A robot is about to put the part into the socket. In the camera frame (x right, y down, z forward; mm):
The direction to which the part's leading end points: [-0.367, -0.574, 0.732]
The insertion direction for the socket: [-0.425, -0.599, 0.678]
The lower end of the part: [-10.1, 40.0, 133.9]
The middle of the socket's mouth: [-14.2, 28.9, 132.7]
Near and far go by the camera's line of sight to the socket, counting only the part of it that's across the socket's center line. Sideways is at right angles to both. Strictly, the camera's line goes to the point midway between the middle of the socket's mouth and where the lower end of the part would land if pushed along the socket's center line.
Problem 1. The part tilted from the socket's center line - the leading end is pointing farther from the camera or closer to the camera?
farther

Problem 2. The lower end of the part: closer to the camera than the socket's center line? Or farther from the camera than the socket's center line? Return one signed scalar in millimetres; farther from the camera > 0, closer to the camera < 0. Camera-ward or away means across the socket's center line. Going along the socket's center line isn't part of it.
9

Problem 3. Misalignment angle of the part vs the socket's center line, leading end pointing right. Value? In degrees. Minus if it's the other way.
3
